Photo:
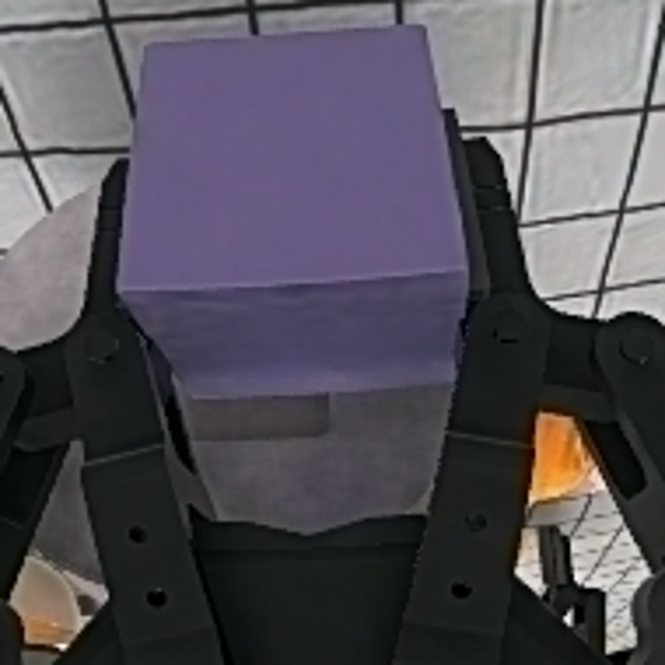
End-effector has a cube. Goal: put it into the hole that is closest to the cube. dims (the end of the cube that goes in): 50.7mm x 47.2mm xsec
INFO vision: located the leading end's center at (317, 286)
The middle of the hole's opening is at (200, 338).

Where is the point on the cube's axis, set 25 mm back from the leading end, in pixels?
(306, 224)

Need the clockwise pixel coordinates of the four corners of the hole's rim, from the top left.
(98, 253), (320, 241), (330, 436), (66, 440)

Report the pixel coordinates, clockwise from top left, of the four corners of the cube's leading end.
(197, 196), (430, 179), (459, 383), (188, 400)

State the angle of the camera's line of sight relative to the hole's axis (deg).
35°

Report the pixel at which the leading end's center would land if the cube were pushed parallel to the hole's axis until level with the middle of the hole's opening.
(323, 321)

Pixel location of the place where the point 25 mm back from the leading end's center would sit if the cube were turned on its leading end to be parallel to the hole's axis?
(304, 204)

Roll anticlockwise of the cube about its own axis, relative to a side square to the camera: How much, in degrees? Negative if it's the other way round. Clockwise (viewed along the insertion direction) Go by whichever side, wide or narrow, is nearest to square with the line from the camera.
-7

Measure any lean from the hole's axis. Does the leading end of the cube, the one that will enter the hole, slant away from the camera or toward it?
away
